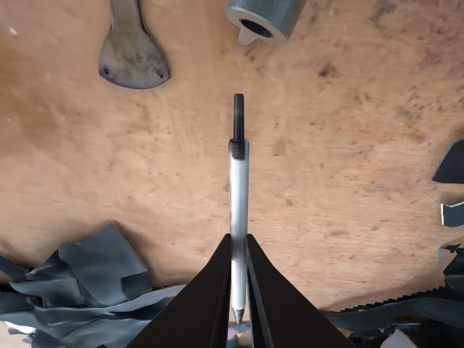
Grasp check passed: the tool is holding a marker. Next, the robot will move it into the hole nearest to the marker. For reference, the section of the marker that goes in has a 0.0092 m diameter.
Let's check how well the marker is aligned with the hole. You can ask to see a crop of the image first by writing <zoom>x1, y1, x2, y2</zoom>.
<zoom>140, 0, 370, 230</zoom>
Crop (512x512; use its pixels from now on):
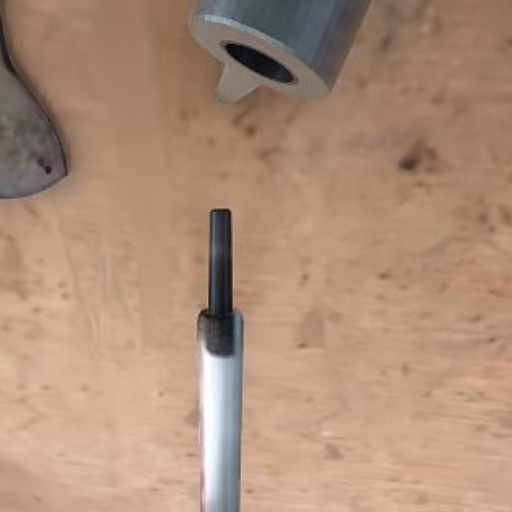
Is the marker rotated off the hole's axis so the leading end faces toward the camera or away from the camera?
away
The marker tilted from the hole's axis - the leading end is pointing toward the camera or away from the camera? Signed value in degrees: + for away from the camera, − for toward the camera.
3
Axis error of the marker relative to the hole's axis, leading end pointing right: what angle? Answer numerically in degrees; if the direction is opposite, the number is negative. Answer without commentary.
-23
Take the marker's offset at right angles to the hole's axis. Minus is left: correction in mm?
-3 mm
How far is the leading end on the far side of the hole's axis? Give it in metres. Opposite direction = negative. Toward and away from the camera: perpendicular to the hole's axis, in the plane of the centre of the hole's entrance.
-0.003
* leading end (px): (220, 208)
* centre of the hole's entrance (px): (259, 63)
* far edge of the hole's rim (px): (256, 72)
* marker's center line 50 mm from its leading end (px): (220, 450)
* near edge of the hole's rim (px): (262, 53)
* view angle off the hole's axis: 78°
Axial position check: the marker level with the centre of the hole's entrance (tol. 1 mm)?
no
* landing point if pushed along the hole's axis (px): (275, 66)
